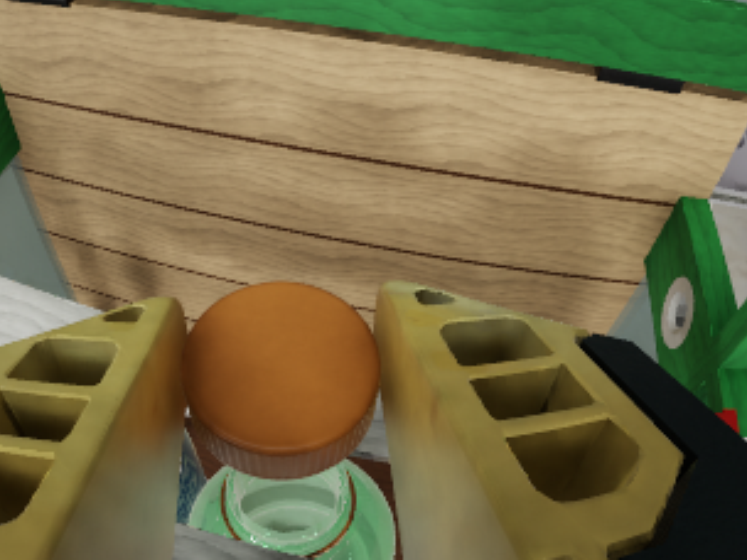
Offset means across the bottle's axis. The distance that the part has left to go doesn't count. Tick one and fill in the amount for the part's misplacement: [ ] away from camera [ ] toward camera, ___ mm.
Away from camera, 4.7 mm
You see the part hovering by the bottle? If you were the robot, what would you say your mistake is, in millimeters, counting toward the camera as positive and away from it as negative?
-4.7 mm
